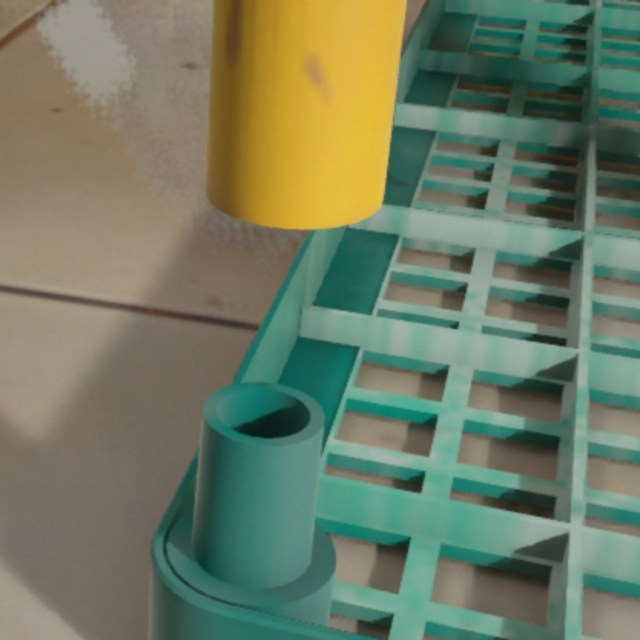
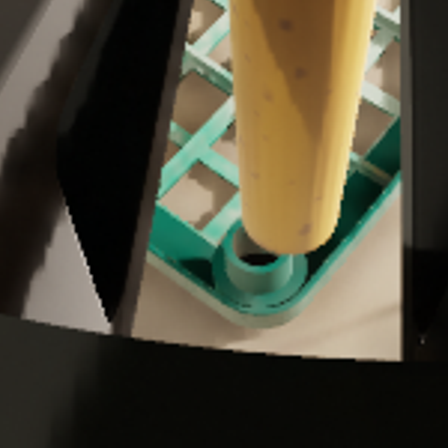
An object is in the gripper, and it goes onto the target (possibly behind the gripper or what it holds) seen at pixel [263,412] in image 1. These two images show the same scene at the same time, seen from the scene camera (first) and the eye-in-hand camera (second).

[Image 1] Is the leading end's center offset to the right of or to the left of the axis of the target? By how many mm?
Right, 1.1 mm
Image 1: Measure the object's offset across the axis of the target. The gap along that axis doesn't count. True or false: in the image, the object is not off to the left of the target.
True
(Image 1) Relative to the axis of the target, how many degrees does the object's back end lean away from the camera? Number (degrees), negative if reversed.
-1
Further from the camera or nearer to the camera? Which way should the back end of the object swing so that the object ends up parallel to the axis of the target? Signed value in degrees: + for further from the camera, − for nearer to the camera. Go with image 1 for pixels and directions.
1
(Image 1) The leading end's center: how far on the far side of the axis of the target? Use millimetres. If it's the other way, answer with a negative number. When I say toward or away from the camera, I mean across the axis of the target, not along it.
-7.1
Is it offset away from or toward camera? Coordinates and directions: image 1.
Toward
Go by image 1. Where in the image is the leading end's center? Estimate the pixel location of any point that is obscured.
(293, 192)
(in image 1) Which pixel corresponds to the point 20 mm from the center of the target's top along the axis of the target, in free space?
(276, 271)
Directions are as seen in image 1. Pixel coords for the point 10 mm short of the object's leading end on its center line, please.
(300, 105)
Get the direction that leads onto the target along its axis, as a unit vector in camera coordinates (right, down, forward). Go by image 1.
[-0.01, 0.87, 0.50]
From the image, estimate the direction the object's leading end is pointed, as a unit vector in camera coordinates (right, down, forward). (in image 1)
[0.00, 0.86, 0.51]
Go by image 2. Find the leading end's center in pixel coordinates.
(289, 213)
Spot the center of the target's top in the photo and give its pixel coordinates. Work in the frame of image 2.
(258, 243)
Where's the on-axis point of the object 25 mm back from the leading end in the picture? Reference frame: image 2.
(291, 179)
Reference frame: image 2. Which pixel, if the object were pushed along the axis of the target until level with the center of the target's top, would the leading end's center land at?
(288, 252)
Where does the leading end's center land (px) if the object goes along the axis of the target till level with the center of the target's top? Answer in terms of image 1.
(269, 443)
